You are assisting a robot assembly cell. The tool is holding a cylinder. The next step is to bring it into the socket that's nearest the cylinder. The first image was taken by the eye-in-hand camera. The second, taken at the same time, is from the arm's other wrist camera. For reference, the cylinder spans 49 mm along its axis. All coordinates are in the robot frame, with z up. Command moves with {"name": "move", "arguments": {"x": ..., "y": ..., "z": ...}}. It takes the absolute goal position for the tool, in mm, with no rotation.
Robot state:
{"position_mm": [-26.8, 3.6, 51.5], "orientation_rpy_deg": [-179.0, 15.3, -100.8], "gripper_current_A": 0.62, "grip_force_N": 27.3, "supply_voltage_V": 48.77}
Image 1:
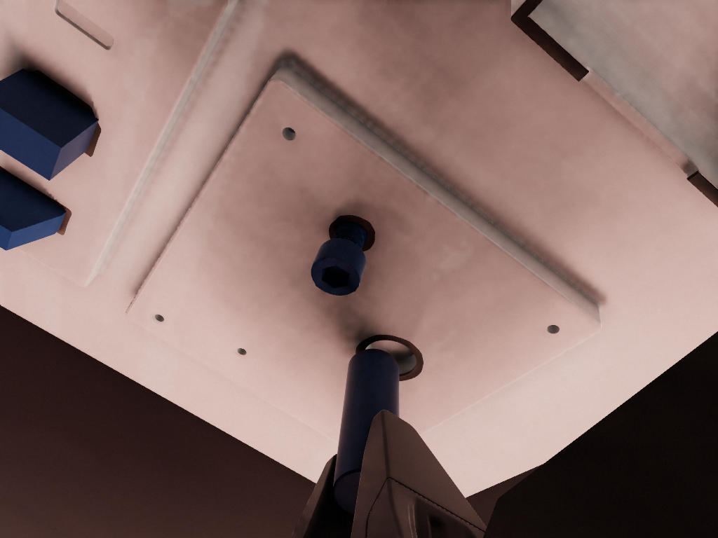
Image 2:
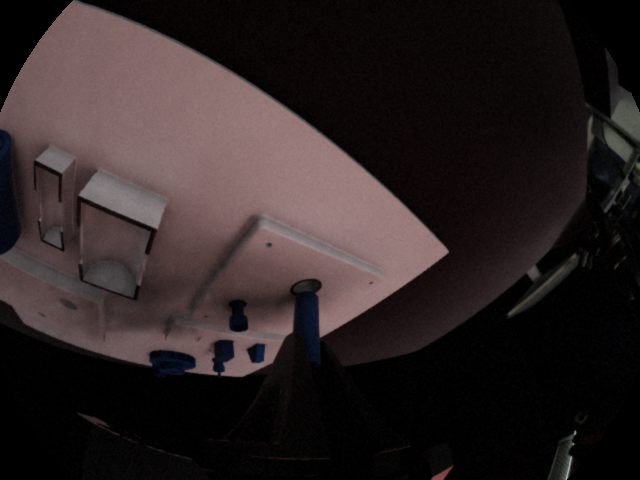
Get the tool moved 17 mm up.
{"name": "move", "arguments": {"x": -26.8, "y": 3.6, "z": 68.5}}
